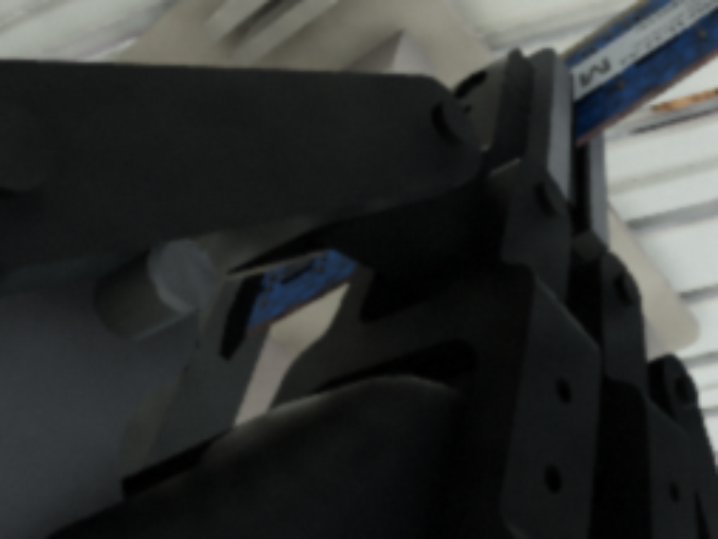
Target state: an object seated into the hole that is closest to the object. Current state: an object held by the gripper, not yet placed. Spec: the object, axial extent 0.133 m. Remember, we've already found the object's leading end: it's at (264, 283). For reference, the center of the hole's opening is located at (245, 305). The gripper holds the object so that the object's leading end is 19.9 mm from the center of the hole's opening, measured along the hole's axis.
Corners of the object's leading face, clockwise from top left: (277, 237), (281, 241), (249, 336), (244, 332)
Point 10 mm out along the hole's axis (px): (273, 291)
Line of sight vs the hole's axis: 46°
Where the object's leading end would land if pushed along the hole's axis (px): (206, 311)

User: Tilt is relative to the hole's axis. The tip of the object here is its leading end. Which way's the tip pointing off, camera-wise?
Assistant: Toward the camera.

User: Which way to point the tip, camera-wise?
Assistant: Away from the camera.

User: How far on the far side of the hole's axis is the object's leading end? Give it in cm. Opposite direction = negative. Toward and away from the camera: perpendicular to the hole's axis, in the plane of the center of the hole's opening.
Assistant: -1.28

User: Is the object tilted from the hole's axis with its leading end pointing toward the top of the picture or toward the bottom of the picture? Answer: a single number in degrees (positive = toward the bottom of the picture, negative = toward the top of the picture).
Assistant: +3
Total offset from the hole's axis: 1.30 cm
